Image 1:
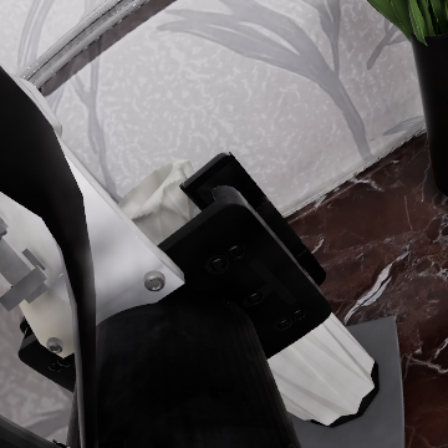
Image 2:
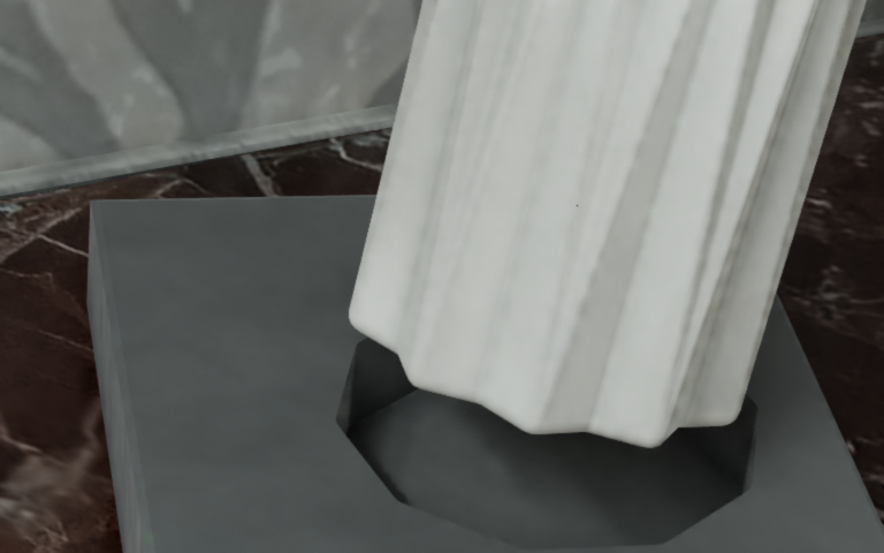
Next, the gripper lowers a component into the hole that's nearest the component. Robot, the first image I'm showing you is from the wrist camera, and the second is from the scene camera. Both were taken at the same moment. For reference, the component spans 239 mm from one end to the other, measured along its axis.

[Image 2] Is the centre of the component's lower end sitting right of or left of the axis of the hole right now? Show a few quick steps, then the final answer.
Leading end at (544, 354), hole at (549, 414)
Gap along the axis ≈ 18.1 mm
Pushed straight in, it lands at (534, 426)
Its miss has a component of 13.9 px left
Scale that way ≈ 4.89 px/mm
Offset = 13.9 / 4.89 = 2.8 mm
Answer: Left
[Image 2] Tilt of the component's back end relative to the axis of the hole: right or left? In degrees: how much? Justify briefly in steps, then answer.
Leading end at (544, 354)
50 mm back along its center line: (606, 126)
If it were straight, that would be at (573, 143)
The difference has a component of 30.3 px right
At about 5.18 px/mm, that's 30.3 / 5.18 = 5.8 mm
Its back end leans asin(5.8 / 50) = 7° that way, so its leading end points left
Answer: 7° right
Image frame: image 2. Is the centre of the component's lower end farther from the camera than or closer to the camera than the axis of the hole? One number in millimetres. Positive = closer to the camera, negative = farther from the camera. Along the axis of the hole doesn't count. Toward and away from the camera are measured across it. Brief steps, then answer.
Image 2: leading end at (544, 354), hole at (549, 414)
Image 1: leading end at (333, 383), hole at (334, 383)
Let g be the gap along the axis, d the offset away from image 2's camera, and s the offset to the right in image 2
s ≈ -2.8 mm
In image 2 it looks 11.6 mm out along the axis: 0.8 g + 0.59 d = 11.6
In image 1 it looks 0.6 mm out along the axis: 0.33 g + 0.85 d + 0.41 s = 0.6
Solving: g = 18.2 mm, d = -5.0 mm
Answer: 5.0
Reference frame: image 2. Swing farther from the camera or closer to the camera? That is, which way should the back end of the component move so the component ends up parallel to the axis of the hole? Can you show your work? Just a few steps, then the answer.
Leading end at (544, 354)
50 mm back along its center line: (606, 126)
If it were straight, that would be at (573, 143)
The difference has a component of 28.0 px farther from the camera
At about 2.7 px/mm, that's 28.0 / 2.7 = 10.4 mm
Its back end leans asin(10.4 / 50) = 12° that way, so its leading end points closer to the camera
Answer: Closer
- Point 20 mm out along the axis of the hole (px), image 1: (328, 379)
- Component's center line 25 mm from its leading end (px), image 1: (321, 374)
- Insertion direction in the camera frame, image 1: [0.56, 0.72, 0.41]
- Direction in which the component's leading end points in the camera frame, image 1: [0.64, 0.74, 0.18]
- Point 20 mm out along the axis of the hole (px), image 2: (561, 335)
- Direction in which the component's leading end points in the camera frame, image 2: [-0.23, 0.90, 0.38]
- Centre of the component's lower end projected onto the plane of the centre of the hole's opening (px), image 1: (338, 387)
